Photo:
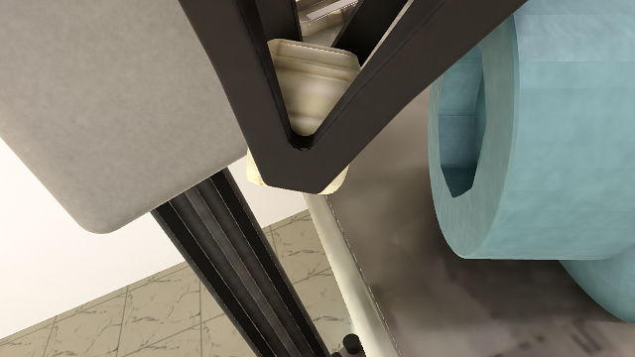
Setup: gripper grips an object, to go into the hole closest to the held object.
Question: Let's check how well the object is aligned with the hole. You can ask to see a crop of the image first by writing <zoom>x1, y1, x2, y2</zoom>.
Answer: <zoom>220, 0, 550, 330</zoom>
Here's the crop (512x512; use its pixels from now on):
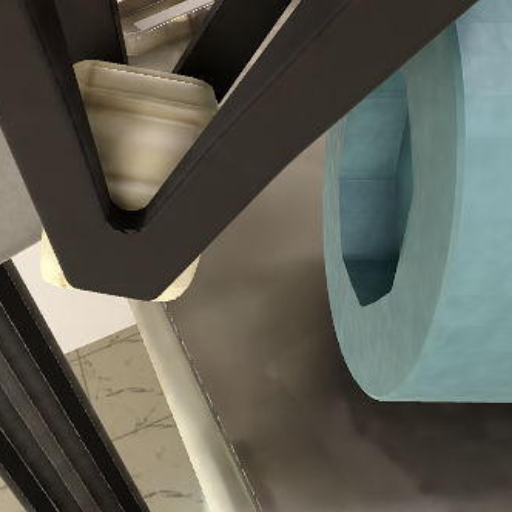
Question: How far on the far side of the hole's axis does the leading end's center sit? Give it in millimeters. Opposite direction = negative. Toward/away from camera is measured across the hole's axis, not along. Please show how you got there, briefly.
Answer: Leading end at (199, 197), hole at (368, 182)
Gap along the axis ≈ 28.3 mm
Pushed straight in, it lands at (361, 196)
Its miss has a component of 6.6 px further from the camera
Scale that way ≈ 1.62 px/mm
Offset = 6.6 / 1.62 = 4.1 mm
Answer: 4.1
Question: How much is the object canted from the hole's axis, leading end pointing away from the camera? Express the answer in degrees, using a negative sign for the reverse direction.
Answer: 6
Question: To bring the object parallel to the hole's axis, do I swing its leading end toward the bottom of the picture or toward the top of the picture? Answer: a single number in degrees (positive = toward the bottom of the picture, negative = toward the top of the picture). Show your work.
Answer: Leading end at (199, 197)
10 mm back along its center line: (143, 188)
If it were straight, that would be at (143, 197)
The difference has a component of 9.0 px toward the top of the picture
At about 5.7 px/mm, that's 9.0 / 5.7 = 1.6 mm
Its tail end leans asin(1.6 / 10) = 9° that way, so its leading end points toward the bottom of the picture
Answer: -9
